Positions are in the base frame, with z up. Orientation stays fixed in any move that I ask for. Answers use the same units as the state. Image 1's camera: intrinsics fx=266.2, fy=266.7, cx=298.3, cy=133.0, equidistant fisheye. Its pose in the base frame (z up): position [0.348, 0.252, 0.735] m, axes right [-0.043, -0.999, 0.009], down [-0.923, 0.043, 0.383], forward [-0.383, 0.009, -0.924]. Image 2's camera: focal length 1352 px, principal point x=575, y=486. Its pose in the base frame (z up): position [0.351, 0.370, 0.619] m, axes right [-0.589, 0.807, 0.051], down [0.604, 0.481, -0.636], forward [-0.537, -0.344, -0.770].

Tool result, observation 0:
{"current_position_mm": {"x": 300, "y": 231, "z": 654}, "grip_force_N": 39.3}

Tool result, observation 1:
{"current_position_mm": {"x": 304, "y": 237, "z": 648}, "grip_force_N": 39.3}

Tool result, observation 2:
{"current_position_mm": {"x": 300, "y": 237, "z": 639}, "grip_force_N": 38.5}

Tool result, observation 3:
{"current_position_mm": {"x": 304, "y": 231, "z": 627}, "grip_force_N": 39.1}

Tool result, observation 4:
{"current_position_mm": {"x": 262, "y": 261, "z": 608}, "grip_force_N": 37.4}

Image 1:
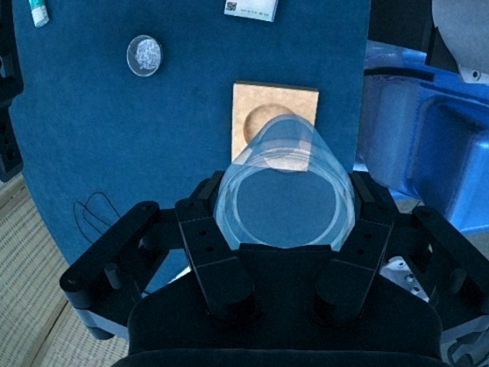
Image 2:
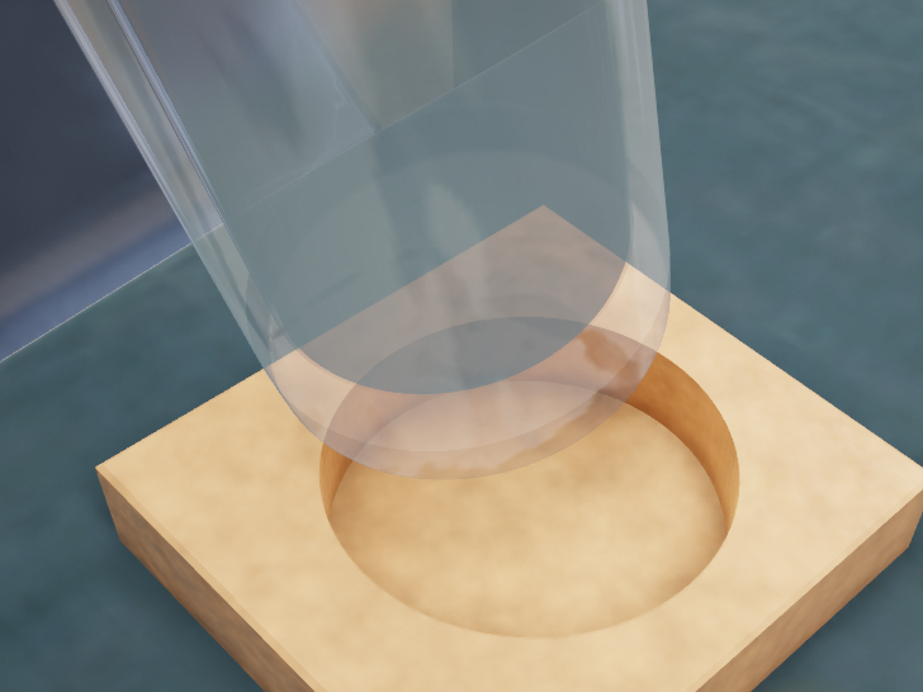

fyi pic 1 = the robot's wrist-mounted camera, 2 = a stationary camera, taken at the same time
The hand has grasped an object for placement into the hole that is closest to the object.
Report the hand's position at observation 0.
{"x": 300, "y": 231, "z": 654}
